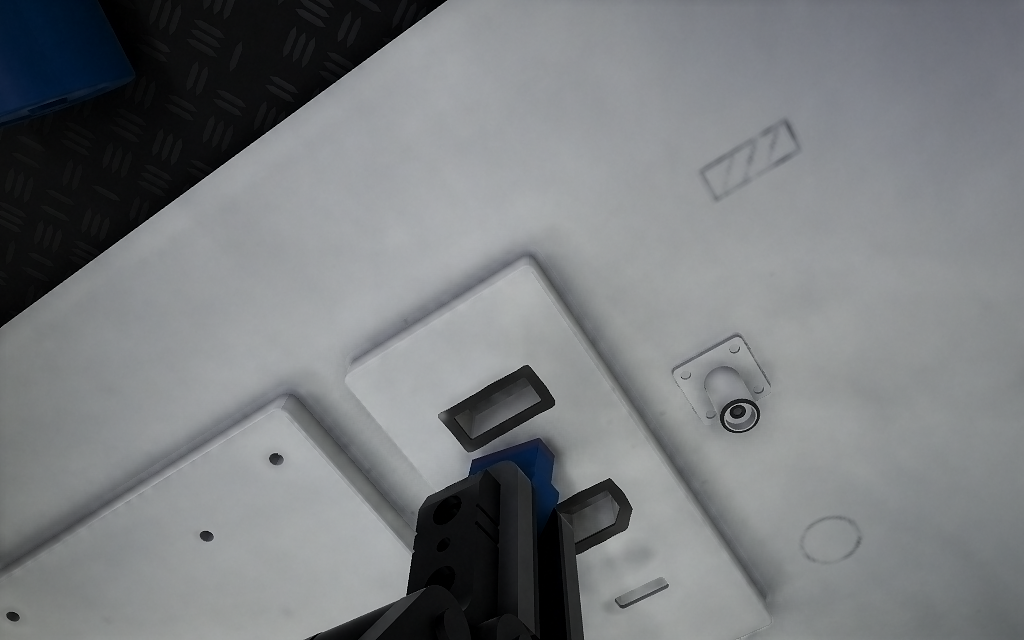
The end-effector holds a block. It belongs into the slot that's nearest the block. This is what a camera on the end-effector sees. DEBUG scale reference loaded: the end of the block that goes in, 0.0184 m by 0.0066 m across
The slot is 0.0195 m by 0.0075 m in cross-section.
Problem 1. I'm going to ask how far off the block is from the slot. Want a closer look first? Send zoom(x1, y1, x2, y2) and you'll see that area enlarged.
zoom(440, 370, 630, 560)
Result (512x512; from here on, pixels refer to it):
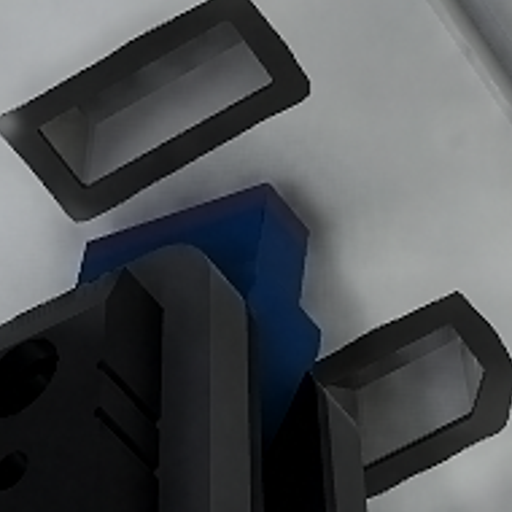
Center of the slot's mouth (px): x=155, y=106
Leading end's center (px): x=196, y=236
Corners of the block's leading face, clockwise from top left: x=85, y=242, x=268, y=181, x=310, y=231, x=128, y=288
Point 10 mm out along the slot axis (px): x=151, y=171
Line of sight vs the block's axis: 50.5°
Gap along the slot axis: 4.2 mm
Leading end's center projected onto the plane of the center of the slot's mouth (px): x=196, y=208
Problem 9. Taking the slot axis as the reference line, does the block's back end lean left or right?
Left
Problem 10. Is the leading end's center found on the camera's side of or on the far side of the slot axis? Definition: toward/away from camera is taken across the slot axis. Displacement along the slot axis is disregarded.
Far side
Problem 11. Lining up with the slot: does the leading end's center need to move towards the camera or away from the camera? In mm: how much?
Towards, 9.8 mm
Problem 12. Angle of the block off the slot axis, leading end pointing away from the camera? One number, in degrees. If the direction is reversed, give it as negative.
-16.2
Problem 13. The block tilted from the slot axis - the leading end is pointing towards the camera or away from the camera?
Towards
